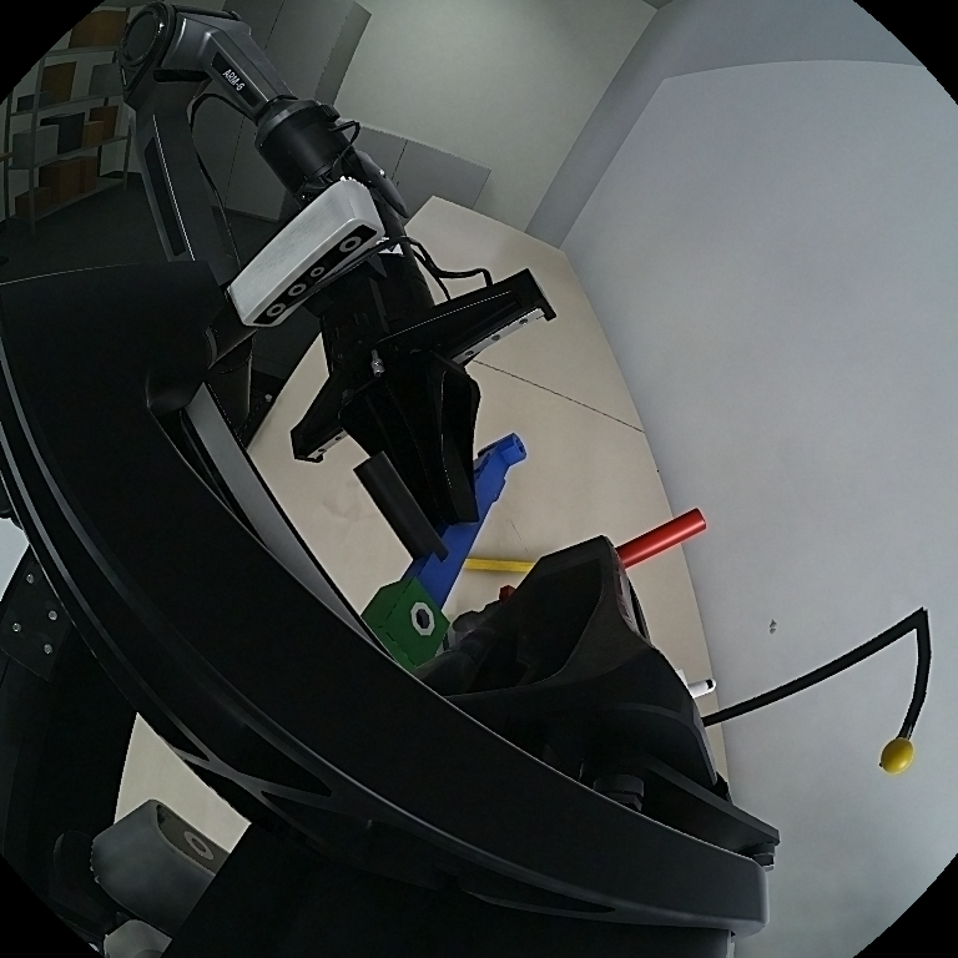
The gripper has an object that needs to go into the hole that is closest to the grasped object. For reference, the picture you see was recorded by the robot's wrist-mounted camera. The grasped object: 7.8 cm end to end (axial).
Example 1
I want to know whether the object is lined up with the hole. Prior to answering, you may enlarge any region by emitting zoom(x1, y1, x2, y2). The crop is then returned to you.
zoom(390, 570, 530, 710)
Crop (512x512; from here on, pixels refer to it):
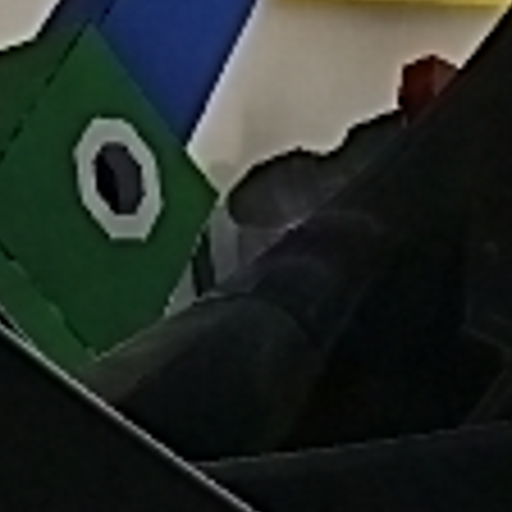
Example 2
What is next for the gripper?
Swing the object's back end 5° down in the image and 8° toward the camera, pivoting on its leading end. Move the object 5.1 mm up in the image and 1.7 mm away from the camera. Then slide it straight in.
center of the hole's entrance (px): (118, 179)
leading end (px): (233, 210)
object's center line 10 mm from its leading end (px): (338, 171)
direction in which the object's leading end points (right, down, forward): [-0.86, 0.44, 0.26]
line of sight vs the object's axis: 63°
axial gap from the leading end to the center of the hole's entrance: 12.2 mm
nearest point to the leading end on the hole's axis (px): (228, 149)
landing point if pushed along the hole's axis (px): (122, 237)
